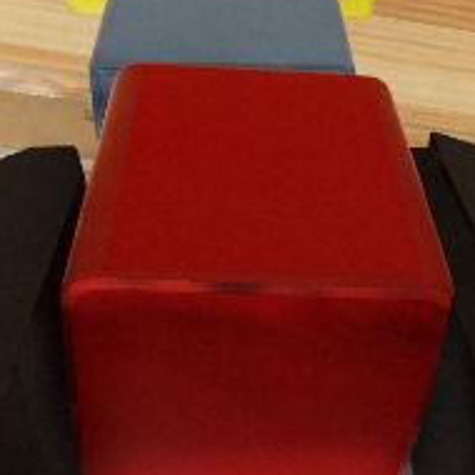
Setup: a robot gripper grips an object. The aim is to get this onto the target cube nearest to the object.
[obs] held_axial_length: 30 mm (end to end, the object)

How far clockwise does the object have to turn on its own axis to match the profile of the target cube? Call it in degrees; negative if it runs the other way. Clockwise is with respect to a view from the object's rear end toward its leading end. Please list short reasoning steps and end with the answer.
Across its leading end, its midline runs from [116, 167] to [371, 178]
Matched to the target cube, that would run from [116, 171] to [372, 174]
So it's rolled about 3° clockwise
Final answer: -3

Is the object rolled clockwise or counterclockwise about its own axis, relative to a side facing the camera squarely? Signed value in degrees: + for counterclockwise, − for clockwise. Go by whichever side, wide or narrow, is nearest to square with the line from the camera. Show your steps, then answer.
Across its leading end, its midline runs from [116, 167] to [371, 178]
Square to the camera, that would run from [116, 177] to [373, 169]
So it's rolled about 6° clockwise
Final answer: -6

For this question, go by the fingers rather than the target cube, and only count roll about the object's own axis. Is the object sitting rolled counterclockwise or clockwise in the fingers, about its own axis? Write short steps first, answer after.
Across its leading end, its midline runs from [116, 167] to [371, 178]
Square in the fingers, that would run from [116, 176] to [373, 169]
So it's rolled about 6° clockwise
Final answer: Clockwise

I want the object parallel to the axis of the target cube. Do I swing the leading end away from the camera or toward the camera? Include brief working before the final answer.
Leading end at [245, 173]
20 mm back along its center line: [249, 312]
If it were straight, that would be at [249, 322]
The difference has a component of 10.0 px toward the camera
At about 6.57 px/mm, that's 10.0 / 6.57 = 1.5 mm
Its rear end leans asin(1.5 / 20) = 4° that way, so its leading end points away from the camera
Final answer: Toward
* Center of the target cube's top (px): [221, 168]
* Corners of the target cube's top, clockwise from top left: [83, 66], [360, 70], [332, 250], [106, 249]
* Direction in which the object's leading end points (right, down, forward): [-0.03, -0.54, 0.84]
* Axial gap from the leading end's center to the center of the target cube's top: 1.6 mm
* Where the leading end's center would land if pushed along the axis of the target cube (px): [245, 163]
